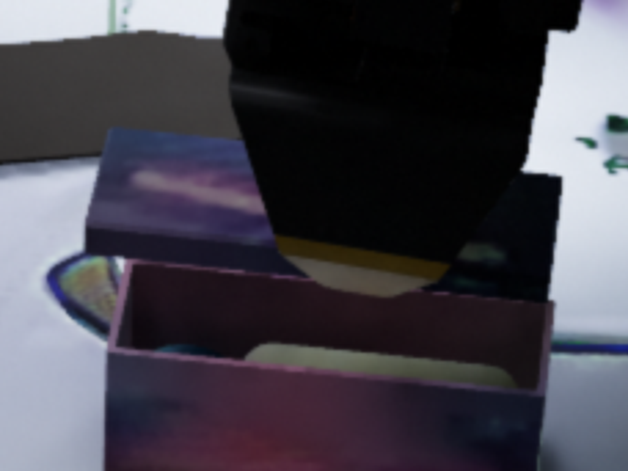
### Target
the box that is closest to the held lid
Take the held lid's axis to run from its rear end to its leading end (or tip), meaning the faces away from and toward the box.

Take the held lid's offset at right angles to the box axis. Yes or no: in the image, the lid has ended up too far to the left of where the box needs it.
Yes
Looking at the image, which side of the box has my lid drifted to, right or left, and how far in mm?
Left, 3 mm
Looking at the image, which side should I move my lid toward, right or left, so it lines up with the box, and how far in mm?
Right, 3 mm
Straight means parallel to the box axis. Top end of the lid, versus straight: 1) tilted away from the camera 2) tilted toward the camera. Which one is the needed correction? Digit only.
2
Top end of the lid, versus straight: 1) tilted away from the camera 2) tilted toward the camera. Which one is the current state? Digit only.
1
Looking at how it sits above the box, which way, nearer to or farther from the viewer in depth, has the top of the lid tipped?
Away from the viewer
